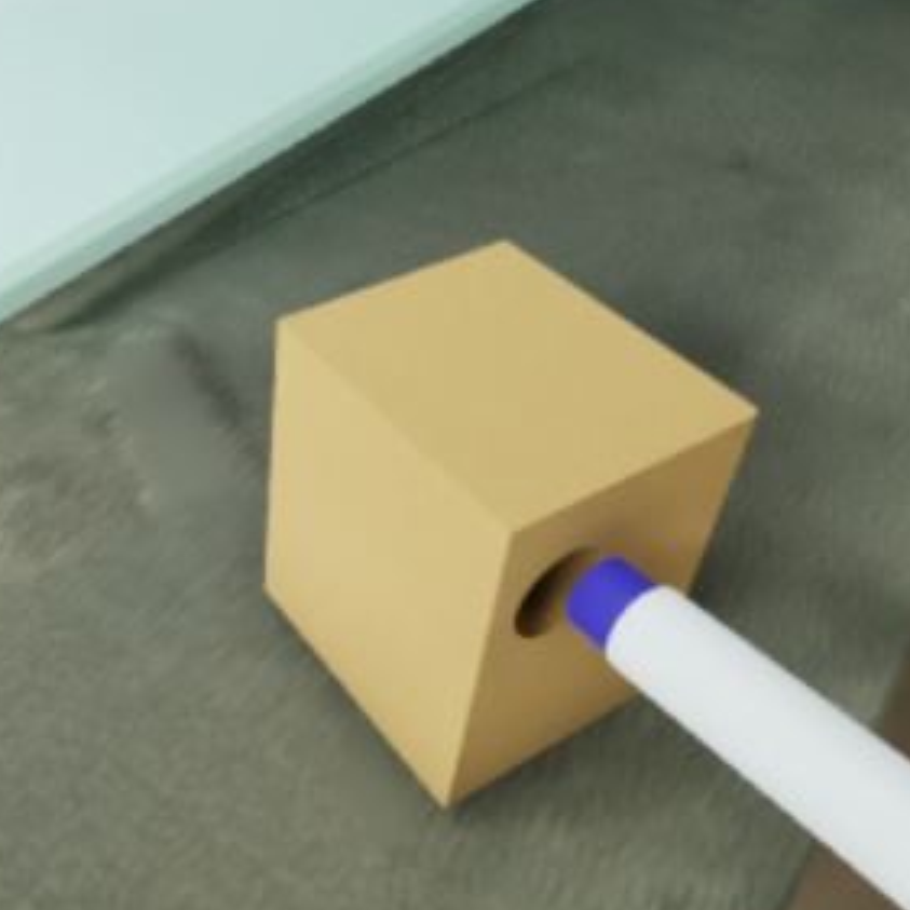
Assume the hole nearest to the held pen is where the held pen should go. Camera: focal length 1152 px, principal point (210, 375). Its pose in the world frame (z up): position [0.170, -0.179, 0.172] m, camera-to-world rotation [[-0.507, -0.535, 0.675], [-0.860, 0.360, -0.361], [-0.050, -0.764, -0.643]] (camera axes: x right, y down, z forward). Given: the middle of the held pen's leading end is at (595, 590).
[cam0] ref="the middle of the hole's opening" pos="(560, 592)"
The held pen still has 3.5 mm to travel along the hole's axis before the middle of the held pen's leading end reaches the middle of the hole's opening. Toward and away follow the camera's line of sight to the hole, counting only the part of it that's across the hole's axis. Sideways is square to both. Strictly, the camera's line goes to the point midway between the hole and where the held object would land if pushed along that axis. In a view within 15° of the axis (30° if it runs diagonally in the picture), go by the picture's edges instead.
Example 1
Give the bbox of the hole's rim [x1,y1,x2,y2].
[514, 545, 604, 637]

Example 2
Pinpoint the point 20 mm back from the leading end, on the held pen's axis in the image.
(717, 686)

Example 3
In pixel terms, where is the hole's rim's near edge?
(540, 575)

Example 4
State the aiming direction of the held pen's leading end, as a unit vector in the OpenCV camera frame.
[-0.49, -0.45, 0.75]

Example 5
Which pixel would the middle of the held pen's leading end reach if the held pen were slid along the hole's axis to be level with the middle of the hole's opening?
(577, 573)

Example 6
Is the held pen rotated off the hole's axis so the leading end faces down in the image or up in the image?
down

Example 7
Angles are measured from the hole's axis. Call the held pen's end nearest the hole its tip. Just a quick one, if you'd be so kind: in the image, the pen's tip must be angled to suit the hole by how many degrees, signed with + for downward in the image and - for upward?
-4°

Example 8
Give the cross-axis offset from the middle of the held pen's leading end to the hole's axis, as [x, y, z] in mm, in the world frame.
[0.0, 2.7, -2.3]

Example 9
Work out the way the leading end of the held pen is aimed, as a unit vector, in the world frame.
[0.99, -0.01, -0.12]

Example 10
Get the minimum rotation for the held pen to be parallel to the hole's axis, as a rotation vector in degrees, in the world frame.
[0, -7, 0]

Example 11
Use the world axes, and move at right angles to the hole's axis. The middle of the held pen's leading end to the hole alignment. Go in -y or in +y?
+y

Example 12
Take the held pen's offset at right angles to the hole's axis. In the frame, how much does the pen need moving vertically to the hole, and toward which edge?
3.5 mm, toward the bottom edge

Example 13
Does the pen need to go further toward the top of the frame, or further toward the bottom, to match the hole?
Further toward the bottom

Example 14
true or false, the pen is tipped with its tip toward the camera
false
